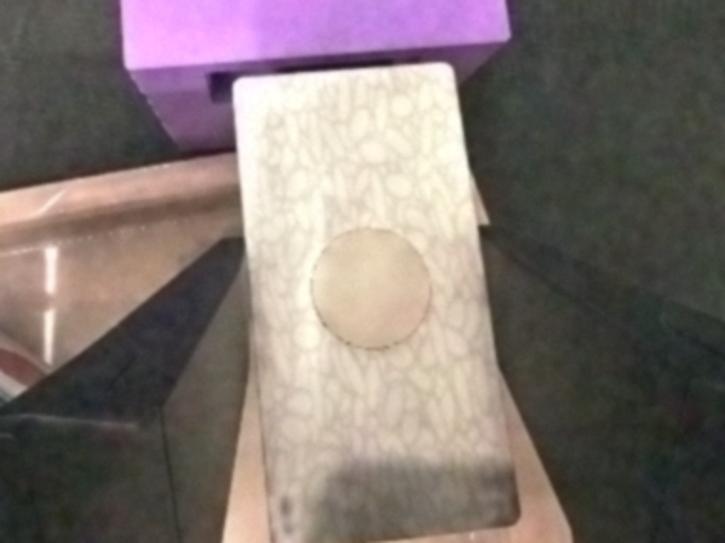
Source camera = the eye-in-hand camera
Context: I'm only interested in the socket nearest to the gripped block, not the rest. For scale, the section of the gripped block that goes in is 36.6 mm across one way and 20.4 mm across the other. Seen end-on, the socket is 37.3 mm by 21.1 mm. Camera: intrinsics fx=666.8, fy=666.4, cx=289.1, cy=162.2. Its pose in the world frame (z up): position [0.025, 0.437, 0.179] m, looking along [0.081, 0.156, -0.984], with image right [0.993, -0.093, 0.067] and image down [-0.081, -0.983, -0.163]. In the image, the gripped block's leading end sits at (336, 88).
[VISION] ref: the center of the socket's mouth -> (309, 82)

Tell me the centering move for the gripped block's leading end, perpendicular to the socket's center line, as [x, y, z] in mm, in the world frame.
[-4.0, 0.0, -5.8]

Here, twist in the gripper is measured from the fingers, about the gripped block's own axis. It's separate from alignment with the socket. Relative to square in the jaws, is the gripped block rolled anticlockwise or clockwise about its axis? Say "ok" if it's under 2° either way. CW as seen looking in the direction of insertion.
Clockwise

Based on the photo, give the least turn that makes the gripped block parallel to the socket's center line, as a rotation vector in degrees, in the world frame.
[3, 0, 0]

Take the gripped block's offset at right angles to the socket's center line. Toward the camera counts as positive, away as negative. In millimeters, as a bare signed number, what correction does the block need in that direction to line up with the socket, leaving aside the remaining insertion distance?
-5.2

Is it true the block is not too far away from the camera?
Yes

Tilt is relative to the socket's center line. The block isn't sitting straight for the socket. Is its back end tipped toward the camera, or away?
Toward

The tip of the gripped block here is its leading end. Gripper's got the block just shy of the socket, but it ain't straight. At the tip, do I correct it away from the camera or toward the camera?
Toward

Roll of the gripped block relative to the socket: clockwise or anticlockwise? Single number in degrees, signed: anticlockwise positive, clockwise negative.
-1.1

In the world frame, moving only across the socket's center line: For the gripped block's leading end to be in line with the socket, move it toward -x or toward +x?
-x
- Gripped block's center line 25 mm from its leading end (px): (352, 228)
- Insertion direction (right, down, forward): [-0.09, -0.98, 0.16]
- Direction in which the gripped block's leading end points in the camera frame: [-0.09, -0.97, 0.21]
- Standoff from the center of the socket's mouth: 3.2 mm
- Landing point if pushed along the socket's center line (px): (334, 71)
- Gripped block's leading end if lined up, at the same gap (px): (310, 98)
